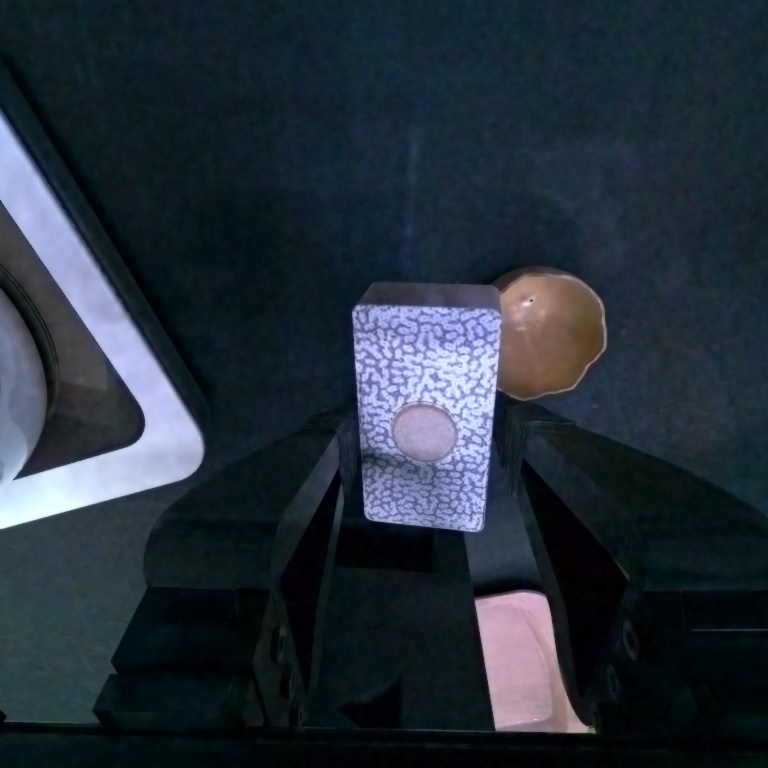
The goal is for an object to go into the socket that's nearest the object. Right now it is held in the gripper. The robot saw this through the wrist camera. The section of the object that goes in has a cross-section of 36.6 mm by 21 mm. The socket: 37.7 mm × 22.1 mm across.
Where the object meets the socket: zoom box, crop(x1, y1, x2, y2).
crop(230, 250, 630, 650)
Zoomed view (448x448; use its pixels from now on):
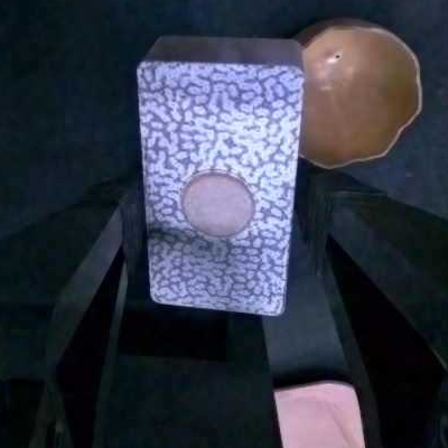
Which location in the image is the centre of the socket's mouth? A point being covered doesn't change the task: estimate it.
(173, 328)
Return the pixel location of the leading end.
(219, 284)
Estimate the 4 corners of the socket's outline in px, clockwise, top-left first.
(116, 298), (230, 306), (236, 362), (107, 353)
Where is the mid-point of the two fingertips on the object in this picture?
(217, 170)
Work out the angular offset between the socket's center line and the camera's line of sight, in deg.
43
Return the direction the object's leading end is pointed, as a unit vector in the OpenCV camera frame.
[0.02, 0.88, 0.47]
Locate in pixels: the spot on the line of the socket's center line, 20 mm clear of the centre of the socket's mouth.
(177, 279)
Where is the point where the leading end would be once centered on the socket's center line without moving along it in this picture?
(177, 279)
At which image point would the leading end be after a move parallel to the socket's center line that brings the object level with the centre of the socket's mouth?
(212, 333)
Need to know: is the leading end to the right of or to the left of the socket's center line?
Right
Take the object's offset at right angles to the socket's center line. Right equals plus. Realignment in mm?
-12.2 mm
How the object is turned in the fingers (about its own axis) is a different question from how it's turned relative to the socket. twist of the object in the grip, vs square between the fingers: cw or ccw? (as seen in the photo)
cw
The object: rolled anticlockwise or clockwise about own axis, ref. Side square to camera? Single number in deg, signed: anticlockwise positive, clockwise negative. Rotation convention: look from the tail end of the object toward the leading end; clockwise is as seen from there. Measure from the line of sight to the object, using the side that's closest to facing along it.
-5
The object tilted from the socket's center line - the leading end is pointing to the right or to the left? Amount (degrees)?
6° right
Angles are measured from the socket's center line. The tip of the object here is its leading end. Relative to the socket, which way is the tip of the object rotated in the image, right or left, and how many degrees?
Right, 6 degrees
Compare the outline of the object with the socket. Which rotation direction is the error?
Clockwise
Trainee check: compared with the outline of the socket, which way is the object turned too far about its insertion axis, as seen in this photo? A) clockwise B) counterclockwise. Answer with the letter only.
A
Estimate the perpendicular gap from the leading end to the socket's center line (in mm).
12.2
